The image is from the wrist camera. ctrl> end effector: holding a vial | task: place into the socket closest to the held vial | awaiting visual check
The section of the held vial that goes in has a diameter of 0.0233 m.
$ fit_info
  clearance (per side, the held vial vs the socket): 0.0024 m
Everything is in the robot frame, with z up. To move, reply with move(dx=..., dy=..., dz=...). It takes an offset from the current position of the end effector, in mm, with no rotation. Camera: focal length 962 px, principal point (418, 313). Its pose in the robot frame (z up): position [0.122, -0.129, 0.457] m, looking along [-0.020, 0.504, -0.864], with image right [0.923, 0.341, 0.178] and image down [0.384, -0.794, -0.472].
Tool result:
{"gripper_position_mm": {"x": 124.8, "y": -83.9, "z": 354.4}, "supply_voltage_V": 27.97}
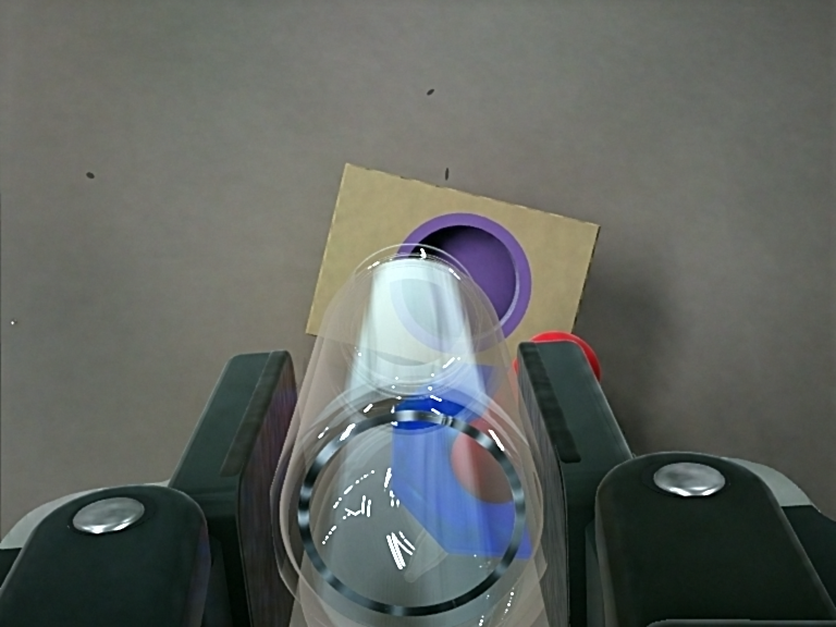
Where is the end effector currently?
{"x": 124.8, "y": -83.9, "z": 354.4}
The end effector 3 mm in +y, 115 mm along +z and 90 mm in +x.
move(dx=90.0, dy=3.0, dz=115.0)
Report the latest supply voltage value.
27.97 V
